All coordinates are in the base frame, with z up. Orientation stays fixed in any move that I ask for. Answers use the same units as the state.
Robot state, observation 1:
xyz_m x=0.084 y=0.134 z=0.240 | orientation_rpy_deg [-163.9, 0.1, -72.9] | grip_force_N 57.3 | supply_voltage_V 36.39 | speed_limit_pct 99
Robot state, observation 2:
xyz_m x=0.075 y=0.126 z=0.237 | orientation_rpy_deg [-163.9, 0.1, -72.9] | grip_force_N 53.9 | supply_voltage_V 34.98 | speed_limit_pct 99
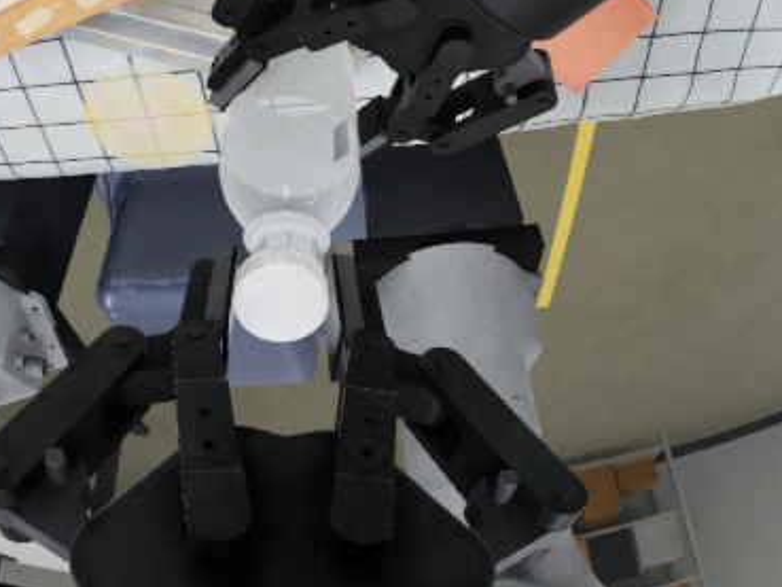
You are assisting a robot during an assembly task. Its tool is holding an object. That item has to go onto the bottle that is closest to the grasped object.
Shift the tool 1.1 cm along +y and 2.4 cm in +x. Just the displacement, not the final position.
x=0.024 y=0.011 z=0.000
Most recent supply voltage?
34.98 V
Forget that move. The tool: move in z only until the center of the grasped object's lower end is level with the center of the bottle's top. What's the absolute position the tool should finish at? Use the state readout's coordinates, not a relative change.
x=0.075 y=0.126 z=0.225
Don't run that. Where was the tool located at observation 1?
x=0.084 y=0.134 z=0.240
